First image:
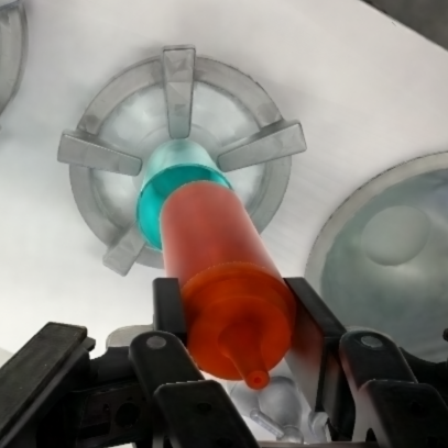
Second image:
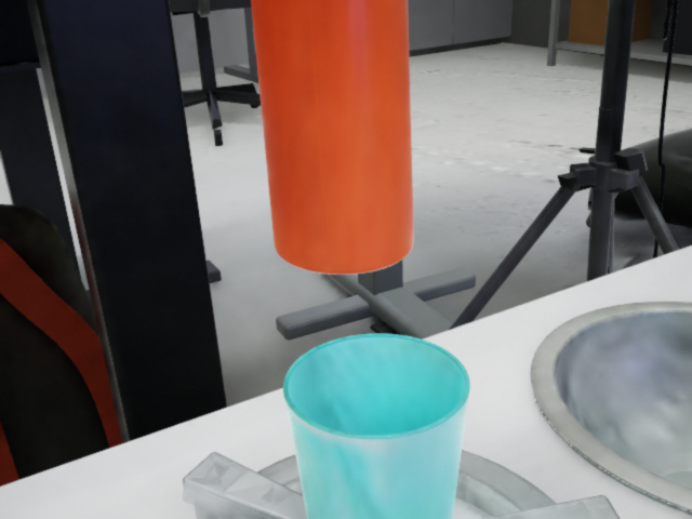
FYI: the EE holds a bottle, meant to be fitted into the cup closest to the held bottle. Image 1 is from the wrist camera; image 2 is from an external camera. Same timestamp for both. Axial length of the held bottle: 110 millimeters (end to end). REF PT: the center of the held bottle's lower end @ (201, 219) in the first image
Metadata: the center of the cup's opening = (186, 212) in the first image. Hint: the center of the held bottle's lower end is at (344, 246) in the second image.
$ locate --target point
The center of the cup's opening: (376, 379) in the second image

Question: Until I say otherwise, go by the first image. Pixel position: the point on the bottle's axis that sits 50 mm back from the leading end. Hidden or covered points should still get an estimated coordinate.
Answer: (213, 278)
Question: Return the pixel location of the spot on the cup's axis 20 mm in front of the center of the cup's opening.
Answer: (189, 228)
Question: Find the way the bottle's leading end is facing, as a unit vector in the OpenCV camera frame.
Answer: [0.06, -0.45, 0.89]
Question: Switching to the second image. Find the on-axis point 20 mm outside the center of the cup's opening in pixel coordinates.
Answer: (374, 311)
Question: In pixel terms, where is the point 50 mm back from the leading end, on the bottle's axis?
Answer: (339, 41)
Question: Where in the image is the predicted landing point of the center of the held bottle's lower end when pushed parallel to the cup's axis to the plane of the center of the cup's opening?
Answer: (349, 362)
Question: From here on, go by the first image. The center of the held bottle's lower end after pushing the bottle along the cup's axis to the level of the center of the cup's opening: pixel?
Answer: (194, 192)
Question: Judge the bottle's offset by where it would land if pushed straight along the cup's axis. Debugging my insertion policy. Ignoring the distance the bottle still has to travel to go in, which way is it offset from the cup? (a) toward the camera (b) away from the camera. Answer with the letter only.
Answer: a
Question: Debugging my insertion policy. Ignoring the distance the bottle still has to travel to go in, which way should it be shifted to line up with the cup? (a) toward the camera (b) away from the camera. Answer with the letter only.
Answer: b
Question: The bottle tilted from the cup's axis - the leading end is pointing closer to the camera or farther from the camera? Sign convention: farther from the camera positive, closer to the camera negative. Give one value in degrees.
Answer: -1.6
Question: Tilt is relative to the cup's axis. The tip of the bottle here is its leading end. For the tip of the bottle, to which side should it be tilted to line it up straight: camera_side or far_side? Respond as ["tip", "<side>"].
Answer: ["tip", "far_side"]
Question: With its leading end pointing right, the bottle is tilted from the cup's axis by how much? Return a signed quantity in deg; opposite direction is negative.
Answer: 0.8
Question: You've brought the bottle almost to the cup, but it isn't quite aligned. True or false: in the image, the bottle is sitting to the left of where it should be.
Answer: False
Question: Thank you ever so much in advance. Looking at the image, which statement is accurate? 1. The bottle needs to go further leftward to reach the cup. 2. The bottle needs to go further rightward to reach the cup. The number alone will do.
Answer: 1
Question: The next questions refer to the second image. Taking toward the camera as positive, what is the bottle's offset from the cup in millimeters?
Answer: -8 mm
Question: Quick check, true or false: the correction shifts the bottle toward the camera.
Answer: True
